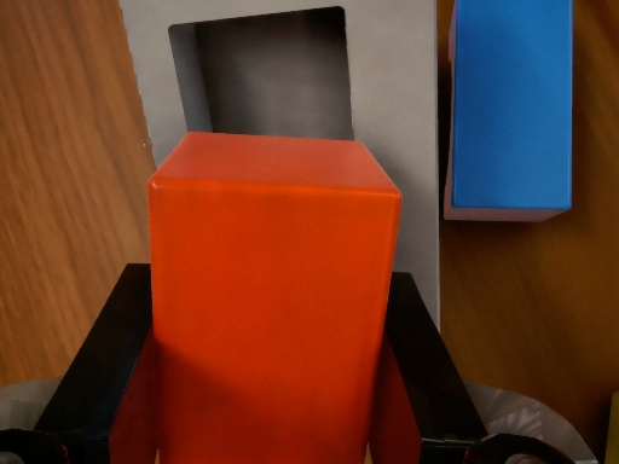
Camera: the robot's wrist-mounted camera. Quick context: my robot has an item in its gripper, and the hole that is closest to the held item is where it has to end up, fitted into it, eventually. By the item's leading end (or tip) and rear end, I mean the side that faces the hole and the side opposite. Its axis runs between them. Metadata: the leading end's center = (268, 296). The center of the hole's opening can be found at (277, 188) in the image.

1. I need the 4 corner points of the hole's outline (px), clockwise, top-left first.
(166, 25), (344, 4), (367, 320), (226, 328)

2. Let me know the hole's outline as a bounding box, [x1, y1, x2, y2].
[166, 4, 367, 328]

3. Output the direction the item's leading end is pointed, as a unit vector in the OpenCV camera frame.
[-0.06, -0.36, 0.93]

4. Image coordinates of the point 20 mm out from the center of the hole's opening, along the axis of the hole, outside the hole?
(263, 229)

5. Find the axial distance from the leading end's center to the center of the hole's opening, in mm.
10

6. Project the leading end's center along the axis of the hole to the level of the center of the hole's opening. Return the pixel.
(274, 272)

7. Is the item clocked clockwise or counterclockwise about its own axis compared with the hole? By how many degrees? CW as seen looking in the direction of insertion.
10 degrees clockwise

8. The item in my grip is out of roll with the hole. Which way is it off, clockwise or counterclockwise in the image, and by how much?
Clockwise, by 10°.

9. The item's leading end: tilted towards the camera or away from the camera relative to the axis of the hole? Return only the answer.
away

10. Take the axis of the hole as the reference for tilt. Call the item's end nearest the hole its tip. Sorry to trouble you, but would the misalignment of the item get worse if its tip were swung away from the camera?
Yes

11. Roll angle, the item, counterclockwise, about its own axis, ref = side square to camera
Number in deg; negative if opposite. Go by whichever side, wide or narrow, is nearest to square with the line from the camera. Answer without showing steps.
-1

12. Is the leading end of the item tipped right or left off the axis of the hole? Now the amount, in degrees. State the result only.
5 degrees left

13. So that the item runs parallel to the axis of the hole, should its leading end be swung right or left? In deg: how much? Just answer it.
5 degrees right

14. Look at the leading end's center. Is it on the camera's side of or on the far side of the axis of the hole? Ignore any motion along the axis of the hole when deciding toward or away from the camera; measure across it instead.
far side

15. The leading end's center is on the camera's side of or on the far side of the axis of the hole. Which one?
far side
